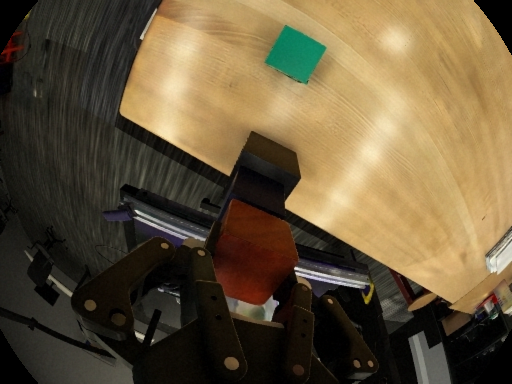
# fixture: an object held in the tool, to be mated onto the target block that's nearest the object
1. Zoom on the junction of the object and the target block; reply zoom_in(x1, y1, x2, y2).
zoom_in(150, 140, 330, 320)
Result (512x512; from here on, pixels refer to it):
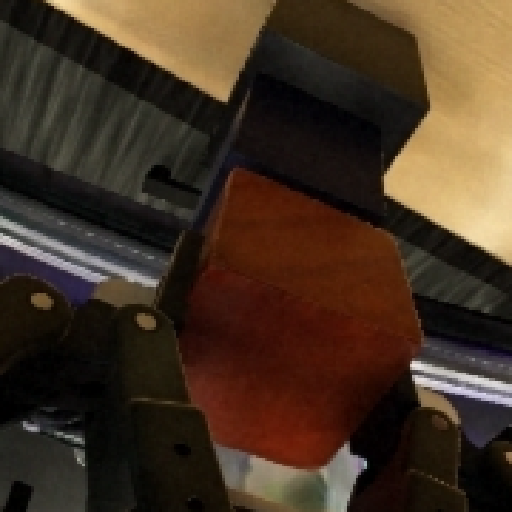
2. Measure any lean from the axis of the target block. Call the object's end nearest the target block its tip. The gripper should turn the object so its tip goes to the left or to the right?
So the tip goes to the right.
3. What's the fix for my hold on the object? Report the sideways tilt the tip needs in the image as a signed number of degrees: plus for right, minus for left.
4°
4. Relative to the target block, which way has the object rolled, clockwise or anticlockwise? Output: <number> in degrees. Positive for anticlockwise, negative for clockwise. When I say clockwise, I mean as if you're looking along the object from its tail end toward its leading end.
0
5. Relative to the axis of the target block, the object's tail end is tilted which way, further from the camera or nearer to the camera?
nearer
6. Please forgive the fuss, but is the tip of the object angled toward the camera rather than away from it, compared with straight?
No
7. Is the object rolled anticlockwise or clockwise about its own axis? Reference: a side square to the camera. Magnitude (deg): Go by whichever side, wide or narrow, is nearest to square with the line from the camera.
clockwise, 23°
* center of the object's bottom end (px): x=278, y=268
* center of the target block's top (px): x=274, y=240
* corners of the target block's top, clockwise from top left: x=229, y=149, x=385, y=218, x=310, y=312, x=176, y=258
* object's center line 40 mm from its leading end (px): x=273, y=359
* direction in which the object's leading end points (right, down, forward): [-0.01, -0.34, 0.94]
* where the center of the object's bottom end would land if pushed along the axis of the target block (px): x=282, y=244
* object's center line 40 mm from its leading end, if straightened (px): x=257, y=383
